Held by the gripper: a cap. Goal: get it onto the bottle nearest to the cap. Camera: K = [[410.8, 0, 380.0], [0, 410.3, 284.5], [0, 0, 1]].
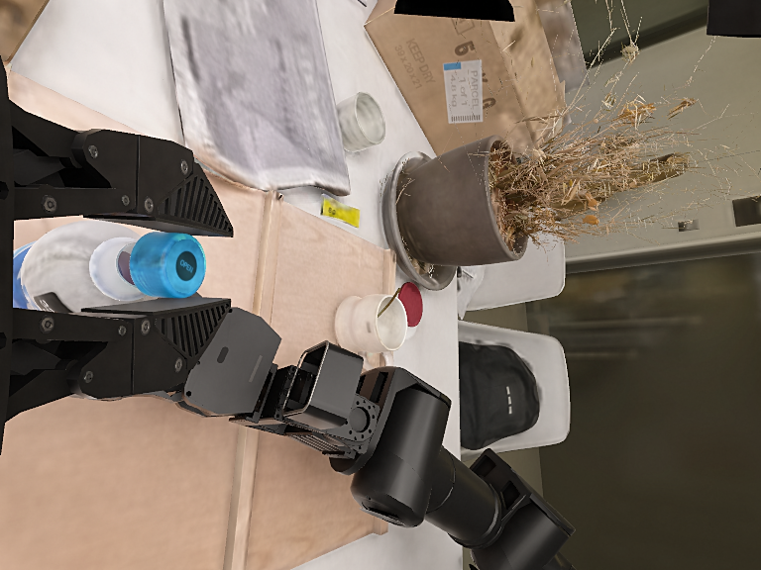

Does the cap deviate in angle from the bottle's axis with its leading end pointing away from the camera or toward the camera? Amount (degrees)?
Toward, 17.9 deg

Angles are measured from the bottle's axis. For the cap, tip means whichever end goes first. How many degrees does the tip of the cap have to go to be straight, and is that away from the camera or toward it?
17.9°, away from the camera

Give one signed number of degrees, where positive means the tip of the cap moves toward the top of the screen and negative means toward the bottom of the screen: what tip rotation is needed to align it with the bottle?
-15.0

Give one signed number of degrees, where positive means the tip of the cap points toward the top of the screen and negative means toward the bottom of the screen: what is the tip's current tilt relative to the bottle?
15.0

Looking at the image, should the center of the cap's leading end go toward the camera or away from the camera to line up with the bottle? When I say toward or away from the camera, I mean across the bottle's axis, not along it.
Away
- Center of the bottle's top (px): (141, 265)
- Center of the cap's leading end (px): (156, 264)
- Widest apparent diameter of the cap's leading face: 65 px
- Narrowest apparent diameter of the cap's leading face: 50 px
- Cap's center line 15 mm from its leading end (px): (183, 265)
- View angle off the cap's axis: 47.4 deg
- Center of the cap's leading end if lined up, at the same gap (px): (157, 260)
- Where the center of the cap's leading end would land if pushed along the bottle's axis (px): (139, 268)
